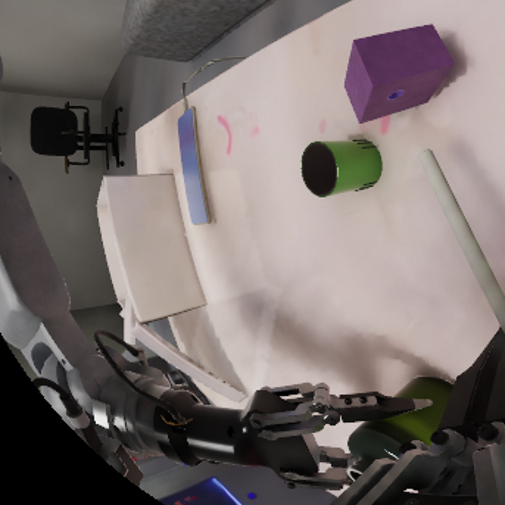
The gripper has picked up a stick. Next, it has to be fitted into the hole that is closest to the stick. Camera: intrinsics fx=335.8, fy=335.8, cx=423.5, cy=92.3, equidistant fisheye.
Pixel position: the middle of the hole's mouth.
(395, 95)
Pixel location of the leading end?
(424, 153)
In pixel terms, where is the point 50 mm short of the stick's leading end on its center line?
(468, 242)
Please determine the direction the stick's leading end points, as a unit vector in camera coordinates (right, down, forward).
[-0.40, -0.77, 0.49]
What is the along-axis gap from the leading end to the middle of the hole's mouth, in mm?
34.2 mm
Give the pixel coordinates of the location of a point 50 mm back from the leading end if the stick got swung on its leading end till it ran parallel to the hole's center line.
(467, 242)
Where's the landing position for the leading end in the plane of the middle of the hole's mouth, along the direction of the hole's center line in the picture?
(397, 95)
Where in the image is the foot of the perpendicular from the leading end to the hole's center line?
(423, 153)
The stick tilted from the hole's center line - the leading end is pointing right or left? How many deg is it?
0°
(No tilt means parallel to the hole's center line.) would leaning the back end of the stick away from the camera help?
yes
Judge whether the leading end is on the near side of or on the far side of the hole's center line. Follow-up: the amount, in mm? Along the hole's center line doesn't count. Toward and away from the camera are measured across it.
Can't tell exactly from this view: somewhere between 3.0 mm to the near side and 7.0 mm to the far side. I'd look again from closer, or from another side.
